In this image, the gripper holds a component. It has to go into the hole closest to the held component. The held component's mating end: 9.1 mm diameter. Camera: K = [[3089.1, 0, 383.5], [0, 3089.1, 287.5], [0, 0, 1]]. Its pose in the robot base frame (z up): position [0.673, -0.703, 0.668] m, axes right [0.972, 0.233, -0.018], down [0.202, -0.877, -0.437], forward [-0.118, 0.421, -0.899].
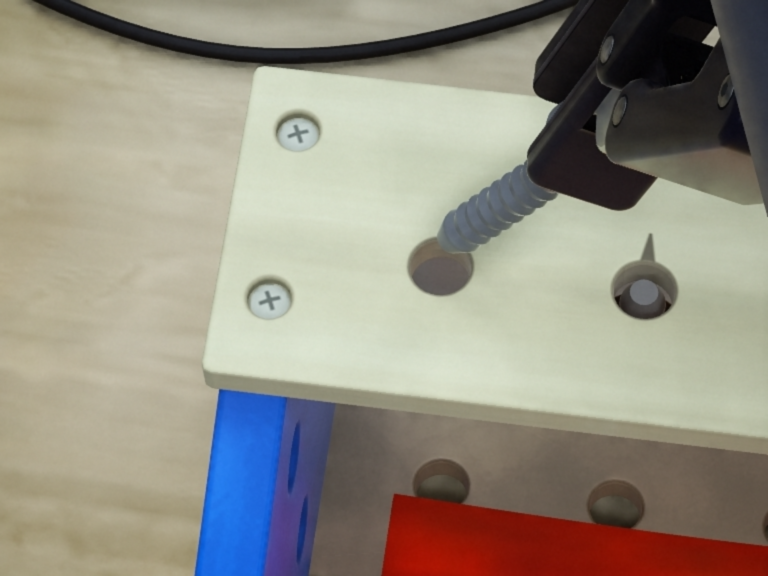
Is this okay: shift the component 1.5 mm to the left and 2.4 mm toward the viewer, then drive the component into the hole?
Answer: Not yet. Tilt the component's top 38° to the left and 4° toward the viewer, pivoting on its lower end. Then make that move, and slide it straight in.

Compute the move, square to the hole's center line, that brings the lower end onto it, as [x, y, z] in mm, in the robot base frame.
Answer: [-0.9, -2.6, 0.0]

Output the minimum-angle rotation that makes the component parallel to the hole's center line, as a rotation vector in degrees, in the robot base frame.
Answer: [12, -36, 0]

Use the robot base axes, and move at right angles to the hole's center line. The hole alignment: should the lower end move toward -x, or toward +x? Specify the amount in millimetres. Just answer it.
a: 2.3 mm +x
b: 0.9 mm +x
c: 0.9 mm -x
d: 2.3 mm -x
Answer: c

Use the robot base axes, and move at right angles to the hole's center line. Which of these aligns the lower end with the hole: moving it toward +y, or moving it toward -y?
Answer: -y

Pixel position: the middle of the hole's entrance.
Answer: (440, 266)

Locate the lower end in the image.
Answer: (448, 240)

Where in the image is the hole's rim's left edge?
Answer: (409, 266)

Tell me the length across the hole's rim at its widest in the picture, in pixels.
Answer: 62

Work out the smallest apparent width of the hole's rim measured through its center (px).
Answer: 55

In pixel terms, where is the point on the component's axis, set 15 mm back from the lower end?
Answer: (496, 208)

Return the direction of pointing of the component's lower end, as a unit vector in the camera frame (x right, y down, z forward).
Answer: [-0.60, 0.39, 0.70]

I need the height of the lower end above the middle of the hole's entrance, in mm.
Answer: 6.6

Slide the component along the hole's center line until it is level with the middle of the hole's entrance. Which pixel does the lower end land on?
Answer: (448, 255)
